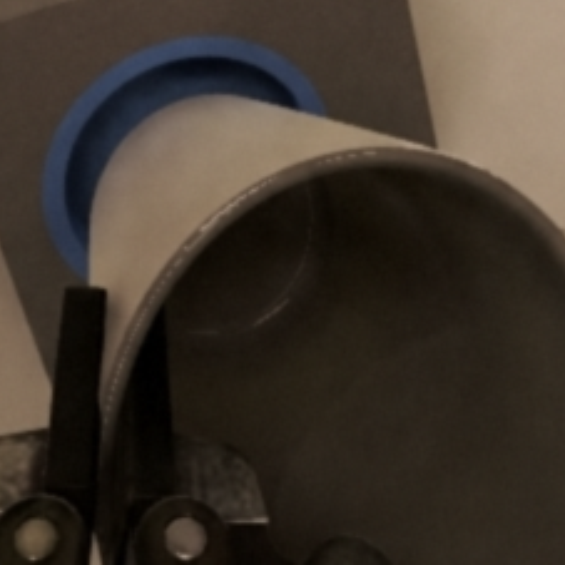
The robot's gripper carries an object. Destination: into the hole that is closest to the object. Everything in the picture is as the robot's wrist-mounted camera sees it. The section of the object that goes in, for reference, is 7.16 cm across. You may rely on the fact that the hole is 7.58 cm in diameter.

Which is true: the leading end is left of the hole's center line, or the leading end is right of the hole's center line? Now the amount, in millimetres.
1 mm right
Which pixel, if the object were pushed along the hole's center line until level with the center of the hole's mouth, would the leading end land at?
[202, 190]
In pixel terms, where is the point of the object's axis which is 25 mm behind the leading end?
[232, 245]
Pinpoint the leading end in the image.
[213, 219]
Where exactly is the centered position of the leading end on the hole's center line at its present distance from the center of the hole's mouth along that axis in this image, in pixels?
[204, 203]
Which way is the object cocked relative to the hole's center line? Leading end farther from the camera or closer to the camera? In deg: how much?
20° farther
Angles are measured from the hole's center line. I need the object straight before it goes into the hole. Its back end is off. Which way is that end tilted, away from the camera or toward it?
Toward the camera.
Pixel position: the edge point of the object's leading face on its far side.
[263, 335]
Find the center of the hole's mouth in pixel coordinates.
[193, 175]
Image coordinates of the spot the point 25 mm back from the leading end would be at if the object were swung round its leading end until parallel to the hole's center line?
[236, 277]
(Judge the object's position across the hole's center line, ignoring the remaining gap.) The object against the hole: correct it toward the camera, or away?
toward the camera
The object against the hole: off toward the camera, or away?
away
